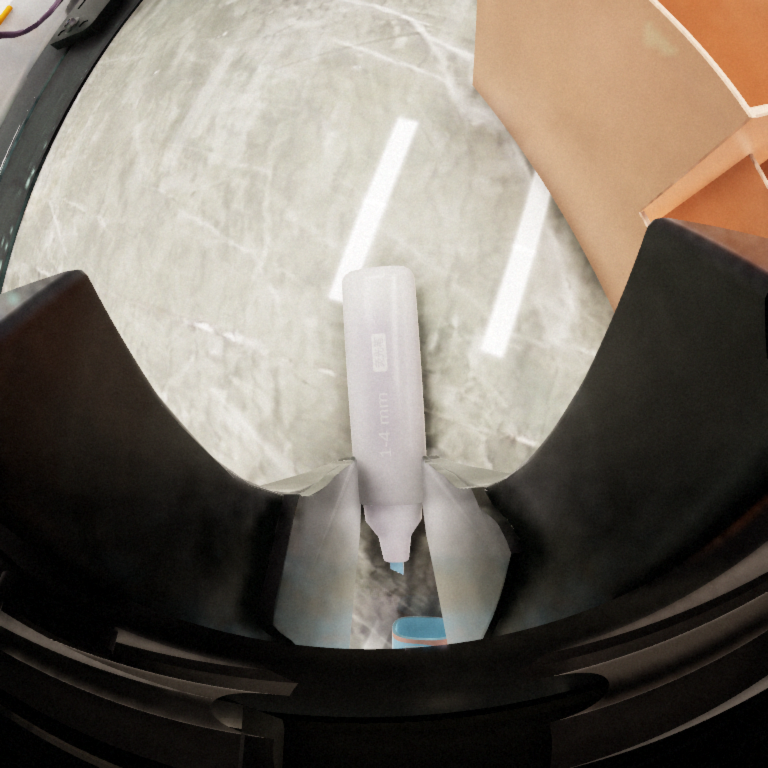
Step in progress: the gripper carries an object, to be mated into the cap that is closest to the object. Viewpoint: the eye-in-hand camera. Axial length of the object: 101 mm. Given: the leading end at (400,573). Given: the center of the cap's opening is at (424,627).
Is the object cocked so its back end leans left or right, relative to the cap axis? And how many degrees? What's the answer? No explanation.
left, 4 deg
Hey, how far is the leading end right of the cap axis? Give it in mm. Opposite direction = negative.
-9.0
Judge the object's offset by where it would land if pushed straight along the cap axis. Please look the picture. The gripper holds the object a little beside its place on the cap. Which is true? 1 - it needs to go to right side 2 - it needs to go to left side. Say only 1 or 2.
1
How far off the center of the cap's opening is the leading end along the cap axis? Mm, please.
24.1 mm
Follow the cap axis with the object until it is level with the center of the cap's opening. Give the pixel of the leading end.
(399,628)
